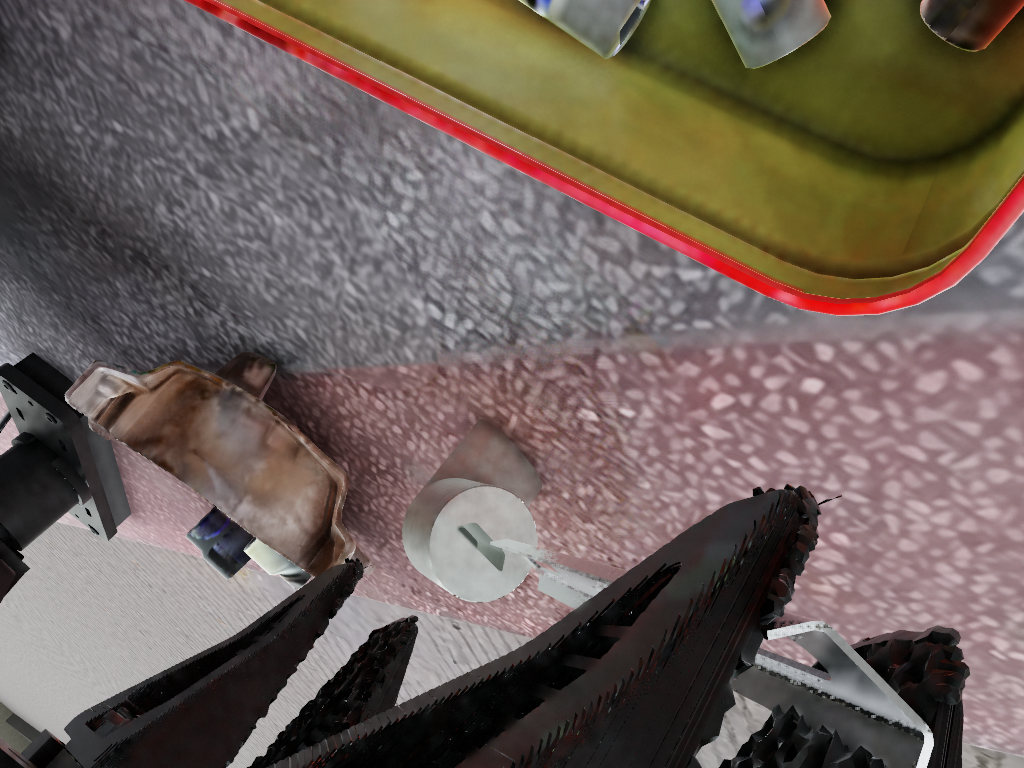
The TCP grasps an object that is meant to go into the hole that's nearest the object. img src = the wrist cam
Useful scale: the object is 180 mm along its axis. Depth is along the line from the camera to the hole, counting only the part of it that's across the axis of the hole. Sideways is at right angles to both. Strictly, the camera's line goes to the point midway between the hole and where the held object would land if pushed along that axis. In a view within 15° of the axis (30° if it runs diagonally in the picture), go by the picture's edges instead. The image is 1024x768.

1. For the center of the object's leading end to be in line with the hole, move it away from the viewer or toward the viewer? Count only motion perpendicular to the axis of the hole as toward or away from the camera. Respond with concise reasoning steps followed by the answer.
Leading end at (519, 560), hole at (484, 543)
Gap along the axis ≈ 26.2 mm
Pushed straight in, it lands at (490, 548)
Its miss has a component of 7.1 px away from the viewer
Scale that way ≈ 2.73 px/mm
Offset = 7.1 / 2.73 = 2.6 mm
Answer: Toward
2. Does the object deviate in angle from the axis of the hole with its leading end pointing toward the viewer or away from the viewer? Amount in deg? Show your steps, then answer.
If it were straight, the object would be seen about 24° from end-on
It's seen about 11° from end-on
Its rear end leans 24 - 11 = 13° toward the viewer, so its leading end points away from the viewer
Answer: 13° away
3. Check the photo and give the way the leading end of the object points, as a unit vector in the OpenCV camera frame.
[-0.17, 0.14, 0.97]
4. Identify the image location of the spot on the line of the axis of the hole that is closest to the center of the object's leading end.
(513, 556)
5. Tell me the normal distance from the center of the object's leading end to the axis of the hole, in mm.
2.7
